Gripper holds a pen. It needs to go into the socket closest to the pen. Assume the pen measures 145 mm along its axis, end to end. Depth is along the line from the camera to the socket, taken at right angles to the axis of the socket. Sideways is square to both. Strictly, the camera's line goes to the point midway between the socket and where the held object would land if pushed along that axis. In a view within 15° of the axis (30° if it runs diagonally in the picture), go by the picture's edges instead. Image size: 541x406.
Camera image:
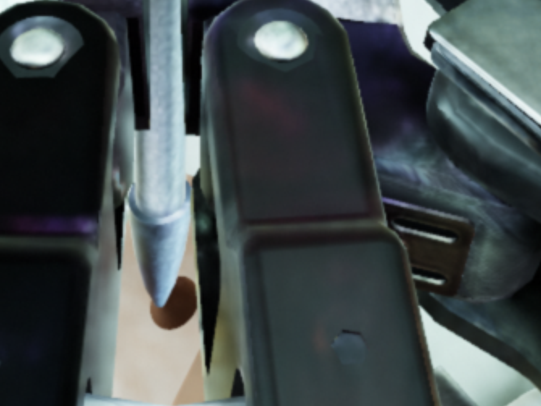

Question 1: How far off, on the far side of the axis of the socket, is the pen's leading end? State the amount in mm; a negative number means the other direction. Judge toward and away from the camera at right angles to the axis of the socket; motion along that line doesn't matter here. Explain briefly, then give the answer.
Leading end at (159, 302), socket at (174, 302)
Gap along the axis ≈ 1.9 mm
Pushed straight in, it lands at (164, 306)
Its miss has a component of 5.8 px further from the camera
Scale that way ≈ 5.08 px/mm
Offset = 5.8 / 5.08 = 1.1 mm
=> 1.1
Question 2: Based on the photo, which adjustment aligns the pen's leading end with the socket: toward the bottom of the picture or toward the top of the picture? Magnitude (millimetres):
up, 1.5 mm
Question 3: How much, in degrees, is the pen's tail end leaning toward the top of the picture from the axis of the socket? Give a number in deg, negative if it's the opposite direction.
24
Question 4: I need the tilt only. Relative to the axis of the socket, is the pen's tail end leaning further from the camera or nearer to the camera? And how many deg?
nearer, 11°
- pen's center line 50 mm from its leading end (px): (160, 109)
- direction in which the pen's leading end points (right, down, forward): [-0.05, 0.72, 0.69]
